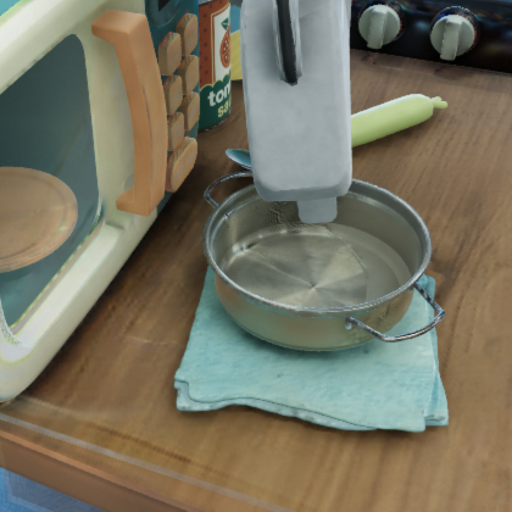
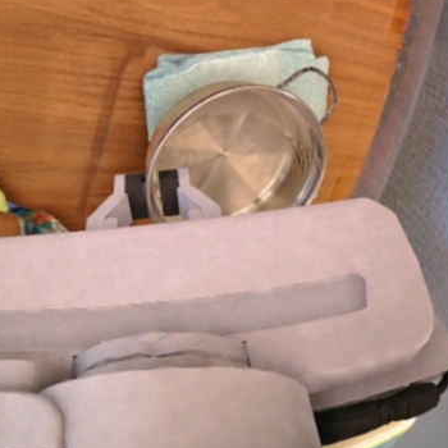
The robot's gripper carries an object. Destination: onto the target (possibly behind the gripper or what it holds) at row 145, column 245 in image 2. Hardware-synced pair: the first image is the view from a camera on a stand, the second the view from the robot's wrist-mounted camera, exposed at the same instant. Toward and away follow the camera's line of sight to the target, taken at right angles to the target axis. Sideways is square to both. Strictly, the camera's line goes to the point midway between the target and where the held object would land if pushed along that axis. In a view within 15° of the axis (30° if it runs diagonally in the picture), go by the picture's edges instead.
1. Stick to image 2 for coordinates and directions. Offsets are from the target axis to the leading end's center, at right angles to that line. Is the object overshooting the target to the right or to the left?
left
